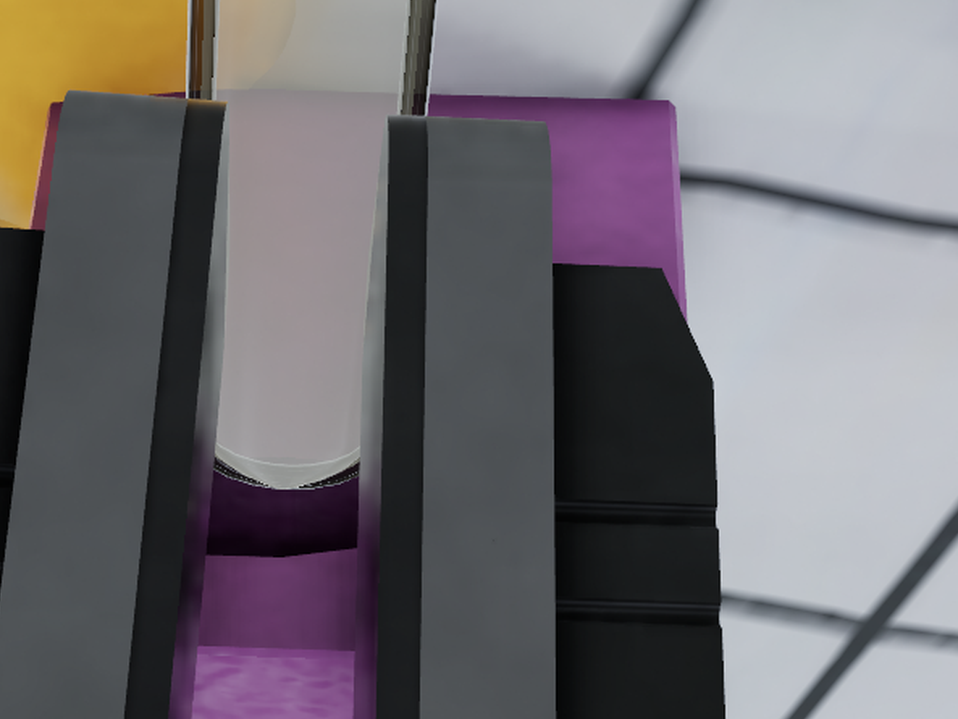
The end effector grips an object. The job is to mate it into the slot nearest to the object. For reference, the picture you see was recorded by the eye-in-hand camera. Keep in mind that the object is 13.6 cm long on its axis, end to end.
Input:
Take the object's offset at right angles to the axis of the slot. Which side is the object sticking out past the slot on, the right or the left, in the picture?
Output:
right

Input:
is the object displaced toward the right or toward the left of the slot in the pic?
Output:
toward the right

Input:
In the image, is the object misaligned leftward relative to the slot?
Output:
No

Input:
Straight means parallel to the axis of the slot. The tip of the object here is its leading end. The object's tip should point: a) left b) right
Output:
b
